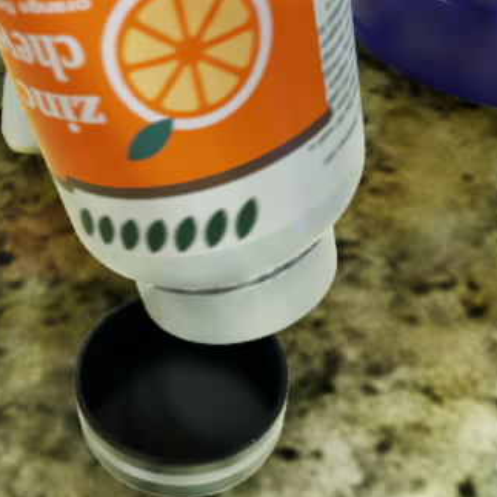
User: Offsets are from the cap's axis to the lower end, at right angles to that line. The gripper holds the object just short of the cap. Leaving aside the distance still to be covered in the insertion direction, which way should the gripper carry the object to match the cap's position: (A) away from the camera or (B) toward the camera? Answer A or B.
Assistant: B
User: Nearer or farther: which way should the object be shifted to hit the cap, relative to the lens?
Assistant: Nearer
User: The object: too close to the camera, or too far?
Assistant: Too far
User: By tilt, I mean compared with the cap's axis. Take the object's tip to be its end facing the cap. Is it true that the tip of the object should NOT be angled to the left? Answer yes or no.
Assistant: no
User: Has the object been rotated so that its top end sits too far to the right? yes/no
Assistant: no
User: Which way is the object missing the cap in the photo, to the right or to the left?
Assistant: It's missing it to the right.
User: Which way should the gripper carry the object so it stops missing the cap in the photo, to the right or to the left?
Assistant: It should carry it to the left.
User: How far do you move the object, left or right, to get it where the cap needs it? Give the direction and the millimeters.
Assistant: 10 mm left
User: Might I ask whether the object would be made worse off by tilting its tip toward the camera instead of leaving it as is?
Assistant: Yes
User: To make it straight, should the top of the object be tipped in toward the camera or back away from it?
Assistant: It should be tipped 7 degrees in toward the camera.
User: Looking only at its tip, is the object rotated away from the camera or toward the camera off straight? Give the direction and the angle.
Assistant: Toward the camera, 7°
